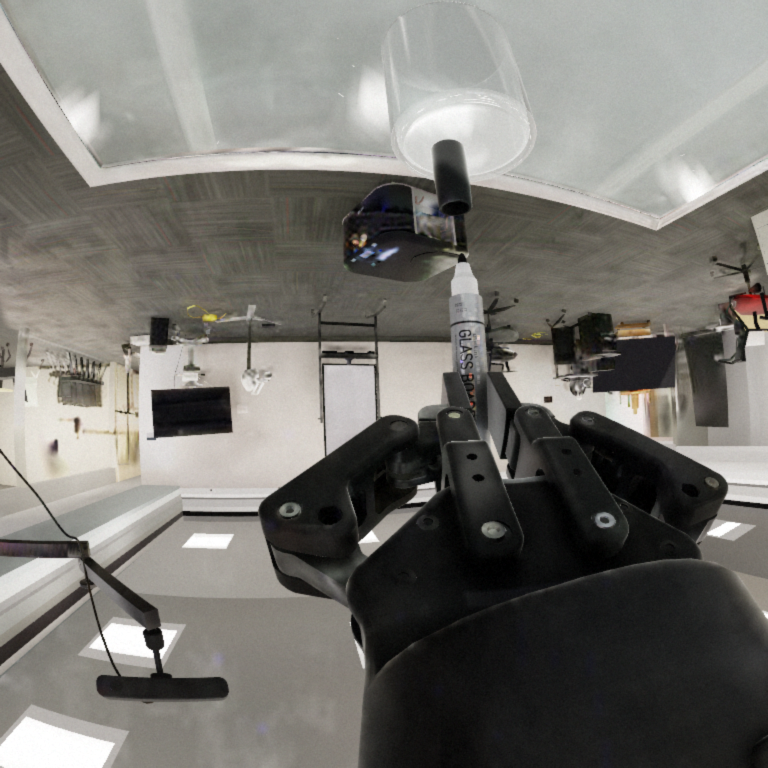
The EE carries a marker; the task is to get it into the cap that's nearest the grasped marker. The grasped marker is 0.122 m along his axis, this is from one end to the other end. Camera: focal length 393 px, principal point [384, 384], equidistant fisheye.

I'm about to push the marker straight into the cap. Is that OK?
No. Swing the marker's rear end 4° to the far side, pivoting on its leading end. Move the marker 9.8 mm to the near side. Then guide it straight in.
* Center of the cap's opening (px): [455, 208]
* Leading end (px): [461, 253]
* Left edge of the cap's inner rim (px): [441, 209]
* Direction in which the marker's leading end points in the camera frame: [-0.01, -0.99, 0.15]
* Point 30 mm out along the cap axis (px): [462, 264]
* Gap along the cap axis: 20.1 mm
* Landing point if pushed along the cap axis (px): [457, 217]
